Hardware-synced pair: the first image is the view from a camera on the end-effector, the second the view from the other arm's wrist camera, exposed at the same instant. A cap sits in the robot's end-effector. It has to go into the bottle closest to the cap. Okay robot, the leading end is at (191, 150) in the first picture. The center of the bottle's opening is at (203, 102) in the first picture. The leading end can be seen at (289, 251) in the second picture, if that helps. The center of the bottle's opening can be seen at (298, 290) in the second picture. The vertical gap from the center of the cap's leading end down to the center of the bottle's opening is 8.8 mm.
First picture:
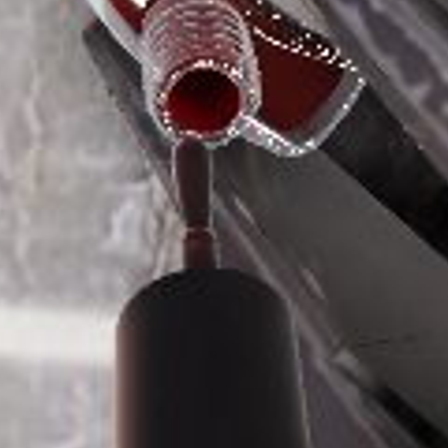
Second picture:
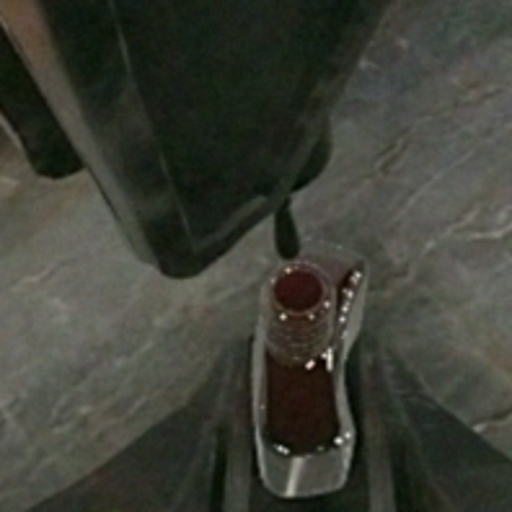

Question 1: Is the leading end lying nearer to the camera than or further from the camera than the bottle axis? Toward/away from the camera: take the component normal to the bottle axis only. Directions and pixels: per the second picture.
Further
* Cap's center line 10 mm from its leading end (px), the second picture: (281, 213)
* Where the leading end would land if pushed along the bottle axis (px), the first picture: (188, 102)
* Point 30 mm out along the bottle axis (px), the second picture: (292, 160)
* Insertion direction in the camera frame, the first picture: [-0.06, -0.34, 0.94]
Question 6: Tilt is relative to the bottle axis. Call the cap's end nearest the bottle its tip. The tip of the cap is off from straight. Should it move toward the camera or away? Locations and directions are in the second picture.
toward
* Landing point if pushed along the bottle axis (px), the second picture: (291, 284)
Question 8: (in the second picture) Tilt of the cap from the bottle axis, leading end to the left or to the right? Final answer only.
Right
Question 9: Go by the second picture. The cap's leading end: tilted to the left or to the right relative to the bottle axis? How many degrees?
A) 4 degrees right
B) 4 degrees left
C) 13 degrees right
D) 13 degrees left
A
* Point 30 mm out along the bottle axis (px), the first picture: (218, 285)
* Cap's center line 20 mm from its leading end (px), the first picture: (200, 295)
